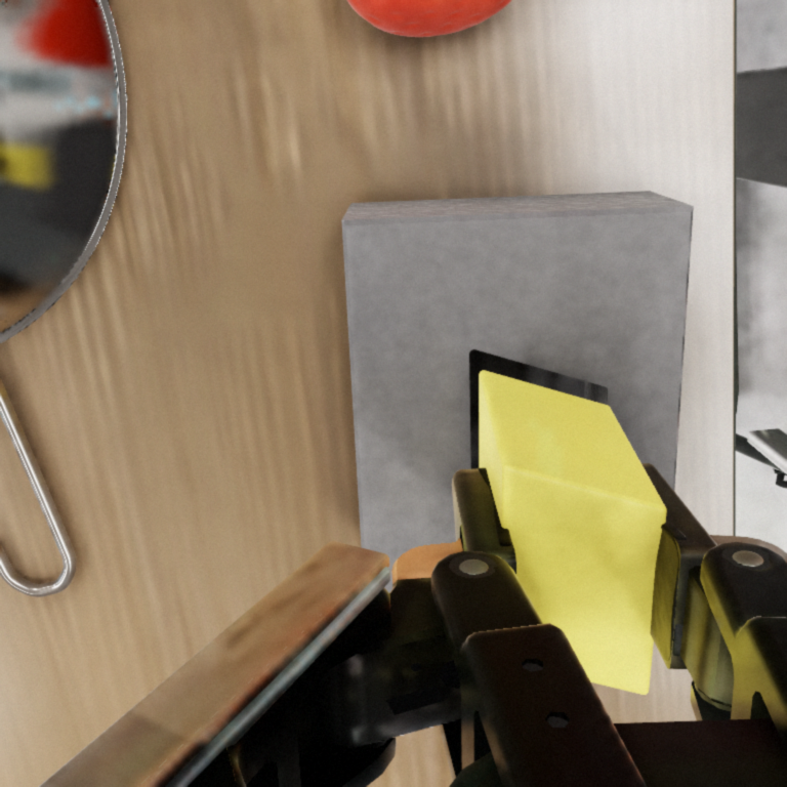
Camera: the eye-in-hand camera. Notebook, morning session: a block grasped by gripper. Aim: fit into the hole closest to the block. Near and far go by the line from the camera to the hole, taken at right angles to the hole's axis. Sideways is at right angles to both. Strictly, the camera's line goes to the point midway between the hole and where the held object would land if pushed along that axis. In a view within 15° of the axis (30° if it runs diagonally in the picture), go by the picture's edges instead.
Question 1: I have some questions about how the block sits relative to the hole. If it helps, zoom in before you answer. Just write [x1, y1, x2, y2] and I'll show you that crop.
[310, 280, 760, 730]
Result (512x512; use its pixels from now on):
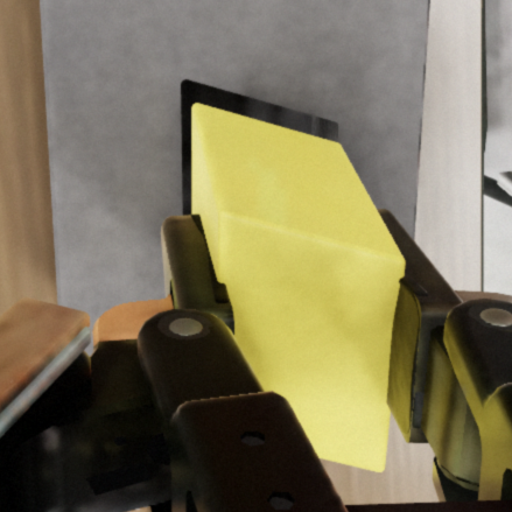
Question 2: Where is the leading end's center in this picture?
(263, 218)
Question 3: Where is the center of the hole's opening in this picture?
(258, 203)
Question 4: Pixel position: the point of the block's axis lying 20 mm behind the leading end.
(283, 277)
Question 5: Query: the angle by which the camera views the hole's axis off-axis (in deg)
24 deg
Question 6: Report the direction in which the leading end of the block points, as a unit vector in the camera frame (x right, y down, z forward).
[0.00, -0.40, 0.91]
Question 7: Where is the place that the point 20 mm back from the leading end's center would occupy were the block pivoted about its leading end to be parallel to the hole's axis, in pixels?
(281, 267)
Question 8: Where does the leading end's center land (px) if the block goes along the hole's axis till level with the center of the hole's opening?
(257, 201)
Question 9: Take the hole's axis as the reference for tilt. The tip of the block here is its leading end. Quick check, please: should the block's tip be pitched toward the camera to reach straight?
No
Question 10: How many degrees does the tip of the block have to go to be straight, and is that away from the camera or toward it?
5°, away from the camera
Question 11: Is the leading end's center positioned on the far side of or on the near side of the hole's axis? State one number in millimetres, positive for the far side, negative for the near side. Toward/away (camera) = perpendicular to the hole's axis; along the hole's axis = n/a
-0.4
